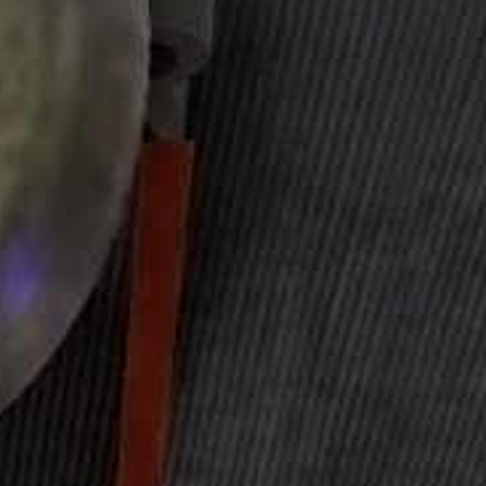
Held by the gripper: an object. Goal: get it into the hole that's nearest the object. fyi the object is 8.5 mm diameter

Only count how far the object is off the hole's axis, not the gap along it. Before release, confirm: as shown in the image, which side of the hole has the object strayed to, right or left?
Right
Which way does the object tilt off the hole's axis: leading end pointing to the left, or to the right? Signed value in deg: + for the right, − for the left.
1.3
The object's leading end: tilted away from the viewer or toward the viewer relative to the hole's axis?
Toward
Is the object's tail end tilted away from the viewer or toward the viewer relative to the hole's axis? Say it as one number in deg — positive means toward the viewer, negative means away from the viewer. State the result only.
-5.9
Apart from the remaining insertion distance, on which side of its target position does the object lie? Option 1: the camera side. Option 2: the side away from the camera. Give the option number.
2
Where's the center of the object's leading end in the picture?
(168, 145)
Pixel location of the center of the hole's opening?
(136, 63)
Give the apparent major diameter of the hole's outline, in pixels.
87 px
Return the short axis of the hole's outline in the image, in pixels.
39 px
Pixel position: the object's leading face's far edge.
(167, 151)
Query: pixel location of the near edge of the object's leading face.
(168, 139)
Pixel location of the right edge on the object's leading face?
(193, 144)
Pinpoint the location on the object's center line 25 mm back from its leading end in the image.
(154, 307)
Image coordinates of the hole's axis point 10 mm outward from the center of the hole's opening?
(132, 134)
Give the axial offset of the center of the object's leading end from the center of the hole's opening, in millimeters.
11.4 mm
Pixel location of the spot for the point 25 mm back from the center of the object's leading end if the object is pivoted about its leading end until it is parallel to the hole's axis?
(157, 305)
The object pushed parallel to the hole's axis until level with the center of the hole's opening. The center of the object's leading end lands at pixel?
(173, 65)
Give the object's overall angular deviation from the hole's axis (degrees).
6.1°
